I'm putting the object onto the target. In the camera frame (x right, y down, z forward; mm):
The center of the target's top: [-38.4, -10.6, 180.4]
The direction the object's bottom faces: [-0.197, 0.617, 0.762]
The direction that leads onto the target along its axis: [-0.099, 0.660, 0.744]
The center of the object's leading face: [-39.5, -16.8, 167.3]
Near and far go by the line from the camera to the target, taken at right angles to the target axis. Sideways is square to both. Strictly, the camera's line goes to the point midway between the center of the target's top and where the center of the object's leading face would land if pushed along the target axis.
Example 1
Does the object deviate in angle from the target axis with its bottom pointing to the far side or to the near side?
Far side
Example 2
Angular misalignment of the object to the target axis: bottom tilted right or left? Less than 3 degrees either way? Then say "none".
Left
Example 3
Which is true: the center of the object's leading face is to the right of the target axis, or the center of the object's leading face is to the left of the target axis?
Left
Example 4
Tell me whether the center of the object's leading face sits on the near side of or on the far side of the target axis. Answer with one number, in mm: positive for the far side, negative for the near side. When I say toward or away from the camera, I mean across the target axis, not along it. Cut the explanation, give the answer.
-3.4
